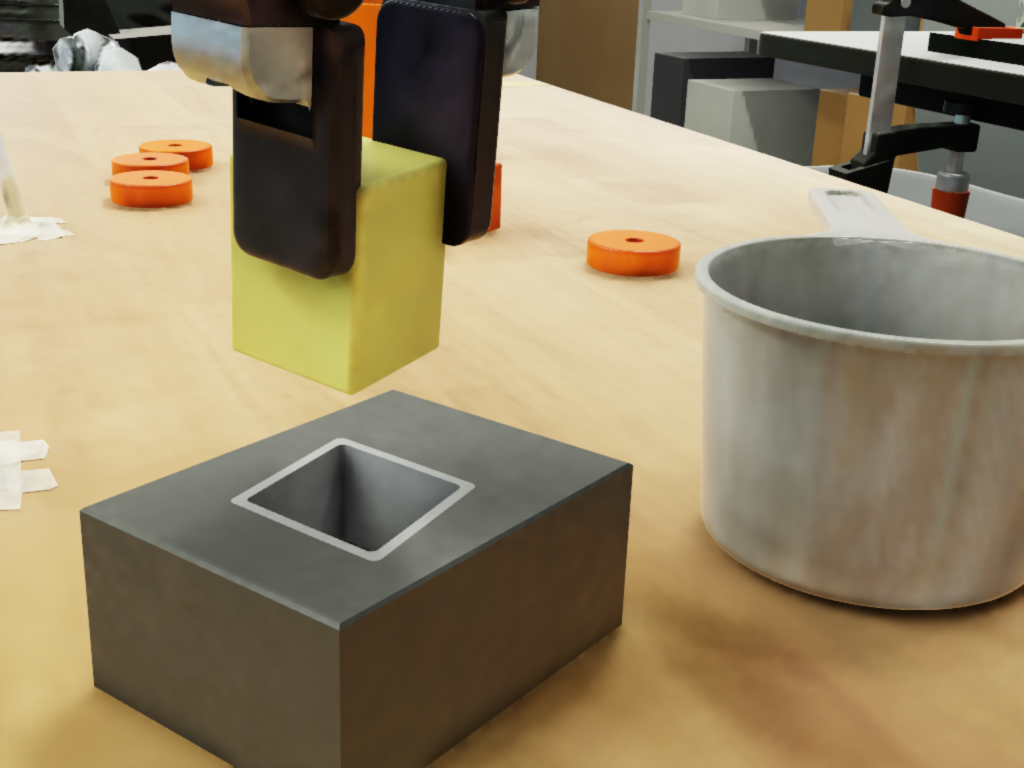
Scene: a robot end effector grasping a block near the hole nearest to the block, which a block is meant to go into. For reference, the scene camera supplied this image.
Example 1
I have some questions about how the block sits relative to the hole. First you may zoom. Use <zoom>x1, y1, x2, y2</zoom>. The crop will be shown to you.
<zoom>110, 170, 620, 680</zoom>
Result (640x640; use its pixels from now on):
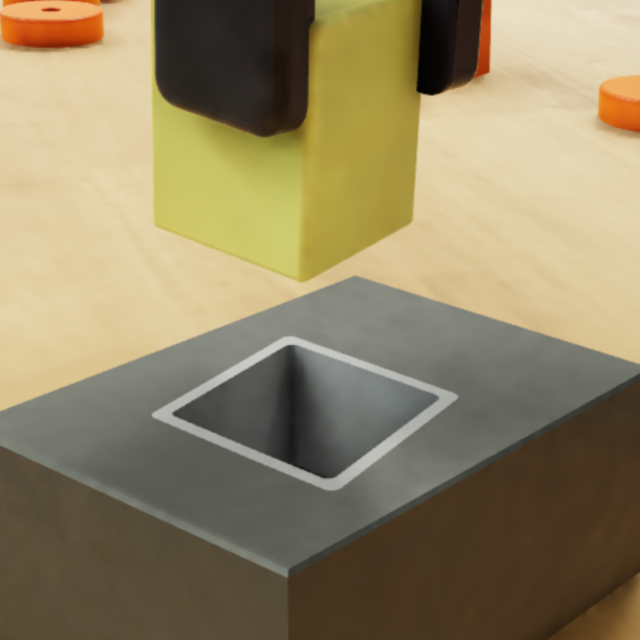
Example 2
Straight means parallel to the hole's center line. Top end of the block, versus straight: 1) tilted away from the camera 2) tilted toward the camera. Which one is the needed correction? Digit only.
1
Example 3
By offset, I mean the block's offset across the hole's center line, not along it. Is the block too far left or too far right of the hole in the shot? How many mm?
Left, 2.9 mm
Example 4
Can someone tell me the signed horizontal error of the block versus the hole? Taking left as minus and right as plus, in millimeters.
-2.9 mm
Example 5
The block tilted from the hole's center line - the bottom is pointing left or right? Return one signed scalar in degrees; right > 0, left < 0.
-2
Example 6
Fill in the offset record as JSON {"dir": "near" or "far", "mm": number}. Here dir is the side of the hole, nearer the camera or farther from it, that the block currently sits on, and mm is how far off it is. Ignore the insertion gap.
{"dir": "far", "mm": 2.8}
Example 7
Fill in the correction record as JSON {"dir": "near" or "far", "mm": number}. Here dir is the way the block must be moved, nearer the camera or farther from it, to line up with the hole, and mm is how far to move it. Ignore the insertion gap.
{"dir": "near", "mm": 2.8}
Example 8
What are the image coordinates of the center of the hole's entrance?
(308, 405)
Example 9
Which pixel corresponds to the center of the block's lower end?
(285, 226)
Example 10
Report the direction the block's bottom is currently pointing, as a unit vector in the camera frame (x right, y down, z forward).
[-0.07, 0.93, 0.37]
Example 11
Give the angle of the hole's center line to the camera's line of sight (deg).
65
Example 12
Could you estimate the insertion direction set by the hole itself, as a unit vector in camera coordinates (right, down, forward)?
[-0.04, 0.94, 0.34]
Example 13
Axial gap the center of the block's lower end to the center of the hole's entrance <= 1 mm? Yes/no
no
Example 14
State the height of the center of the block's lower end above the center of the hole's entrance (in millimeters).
25.5
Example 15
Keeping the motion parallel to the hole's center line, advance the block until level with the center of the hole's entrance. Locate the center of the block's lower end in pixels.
(287, 397)
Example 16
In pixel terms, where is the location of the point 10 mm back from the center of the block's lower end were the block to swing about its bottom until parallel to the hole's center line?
(284, 155)
